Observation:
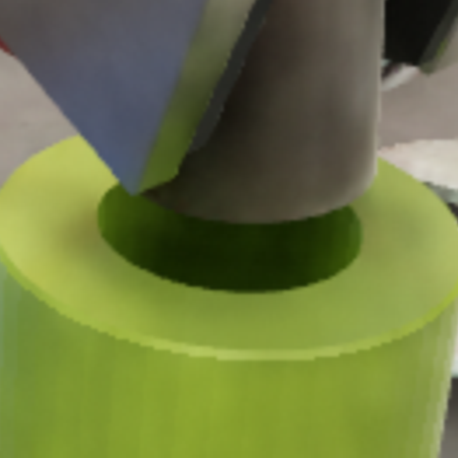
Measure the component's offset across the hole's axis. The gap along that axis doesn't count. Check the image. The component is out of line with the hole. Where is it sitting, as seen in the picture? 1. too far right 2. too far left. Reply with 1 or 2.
1

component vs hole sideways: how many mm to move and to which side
1.1 mm, left

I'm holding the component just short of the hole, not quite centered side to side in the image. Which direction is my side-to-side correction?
Leftward.

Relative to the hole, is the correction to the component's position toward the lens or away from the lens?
Toward the lens

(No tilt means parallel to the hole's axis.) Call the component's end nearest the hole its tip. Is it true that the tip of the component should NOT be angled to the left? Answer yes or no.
no

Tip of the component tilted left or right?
Right

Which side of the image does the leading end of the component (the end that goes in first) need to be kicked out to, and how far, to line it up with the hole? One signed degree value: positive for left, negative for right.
4°
